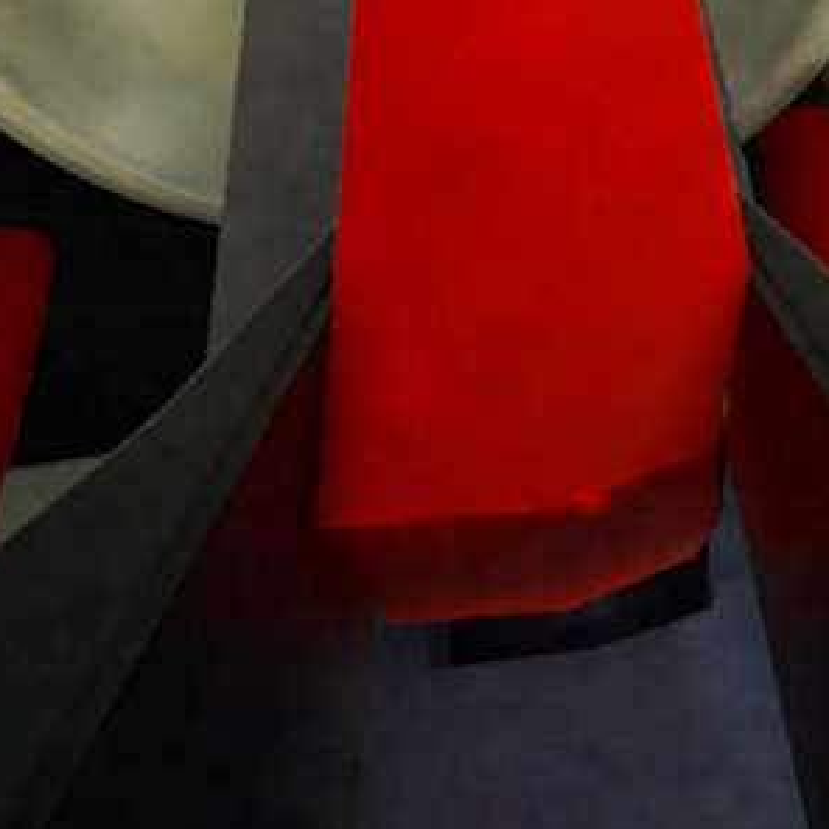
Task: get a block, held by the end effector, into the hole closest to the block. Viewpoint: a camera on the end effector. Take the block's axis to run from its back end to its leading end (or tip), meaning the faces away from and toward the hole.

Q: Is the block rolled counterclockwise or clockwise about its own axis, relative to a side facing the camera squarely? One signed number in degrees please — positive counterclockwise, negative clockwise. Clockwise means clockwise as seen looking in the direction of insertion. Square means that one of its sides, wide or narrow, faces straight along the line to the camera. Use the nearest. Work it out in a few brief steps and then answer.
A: Across its leading end, its midline runs from x=399, y=289 to x=694, y=266
Square to the camera, that would run from x=399, y=294 to x=693, y=261
So it's rolled about 2° clockwise
Answer: -2
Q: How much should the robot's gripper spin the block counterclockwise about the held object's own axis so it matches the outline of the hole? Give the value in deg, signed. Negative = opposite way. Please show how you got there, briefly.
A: Across its leading end, its midline runs from x=399, y=289 to x=694, y=266
Matched to the hole, that would run from x=399, y=294 to x=693, y=261
So it's rolled about 2° clockwise
Answer: 2
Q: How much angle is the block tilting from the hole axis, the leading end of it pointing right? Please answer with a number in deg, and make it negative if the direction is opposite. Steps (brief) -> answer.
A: Leading end at x=547, y=278
20 mm back along its center line: x=536, y=169
If it were straight, that would be at x=533, y=170
The difference has a component of 2.9 px right
At about 11.98 px/mm, that's 2.9 / 11.98 = 0.2 mm
Its back end leans asin(0.2 / 20) = 1° that way, so its leading end points left
Answer: -1
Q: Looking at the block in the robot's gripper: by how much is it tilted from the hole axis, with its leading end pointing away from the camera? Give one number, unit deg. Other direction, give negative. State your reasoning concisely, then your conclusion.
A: If it were straight, the block would be seen about 26° from end-on
It's seen about 26° from end-on
Its back end leans 26 - 26 = 0°
Answer: 0
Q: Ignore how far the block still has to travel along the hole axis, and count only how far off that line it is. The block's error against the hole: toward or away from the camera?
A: Toward
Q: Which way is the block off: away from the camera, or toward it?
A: toward
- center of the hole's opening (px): x=559, y=348
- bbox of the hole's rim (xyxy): [418, 116, 717, 661]
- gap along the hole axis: 22.0 mm
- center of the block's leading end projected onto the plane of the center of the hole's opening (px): x=558, y=364
